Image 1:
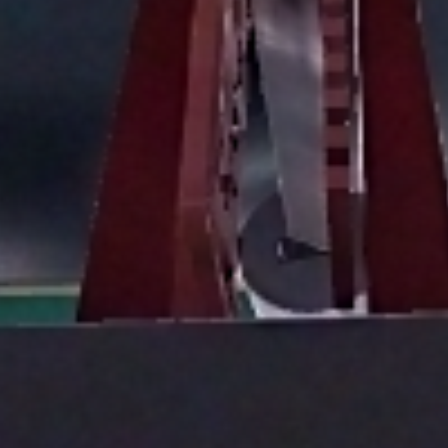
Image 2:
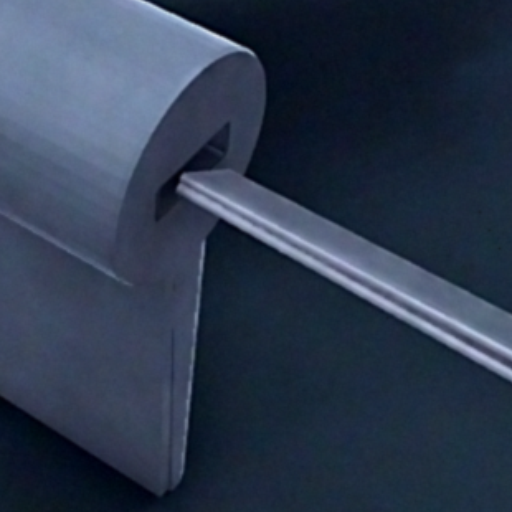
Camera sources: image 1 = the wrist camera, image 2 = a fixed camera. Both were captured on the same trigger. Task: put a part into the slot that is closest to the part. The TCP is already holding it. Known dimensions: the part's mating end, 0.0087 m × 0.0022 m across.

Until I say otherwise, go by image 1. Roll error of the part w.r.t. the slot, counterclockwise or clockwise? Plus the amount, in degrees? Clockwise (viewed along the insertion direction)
Clockwise, 33.7°
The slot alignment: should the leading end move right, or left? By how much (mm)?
Left, 0.5 mm
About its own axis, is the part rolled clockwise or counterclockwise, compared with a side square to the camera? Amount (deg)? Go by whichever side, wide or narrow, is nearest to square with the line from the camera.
Clockwise, 29.5°
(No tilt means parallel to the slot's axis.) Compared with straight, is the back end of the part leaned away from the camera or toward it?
Toward the camera
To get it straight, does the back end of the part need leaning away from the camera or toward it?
Away from the camera
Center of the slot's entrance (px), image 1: [312, 245]
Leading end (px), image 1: [315, 240]
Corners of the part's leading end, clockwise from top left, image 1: [293, 225], [342, 244], [337, 255], [287, 236]
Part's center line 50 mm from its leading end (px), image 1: [296, 40]
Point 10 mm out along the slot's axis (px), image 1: [304, 211]
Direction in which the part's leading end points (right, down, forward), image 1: [-0.03, 0.51, 0.86]
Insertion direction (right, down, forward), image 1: [0.05, 0.54, 0.84]
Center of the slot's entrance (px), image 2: [193, 171]
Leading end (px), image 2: [203, 180]
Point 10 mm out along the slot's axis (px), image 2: [285, 219]
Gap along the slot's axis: 1.5 mm
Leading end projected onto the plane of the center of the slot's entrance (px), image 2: [189, 173]
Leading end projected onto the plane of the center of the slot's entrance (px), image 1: [316, 245]
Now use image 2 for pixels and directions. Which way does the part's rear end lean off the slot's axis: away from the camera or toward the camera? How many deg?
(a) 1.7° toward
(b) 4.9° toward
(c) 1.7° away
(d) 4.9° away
b
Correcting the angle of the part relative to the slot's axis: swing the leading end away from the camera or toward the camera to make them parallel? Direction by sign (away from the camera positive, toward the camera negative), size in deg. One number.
-4.9
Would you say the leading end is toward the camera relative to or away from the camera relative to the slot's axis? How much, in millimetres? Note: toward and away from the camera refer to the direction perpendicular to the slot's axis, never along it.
Toward, 0.5 mm
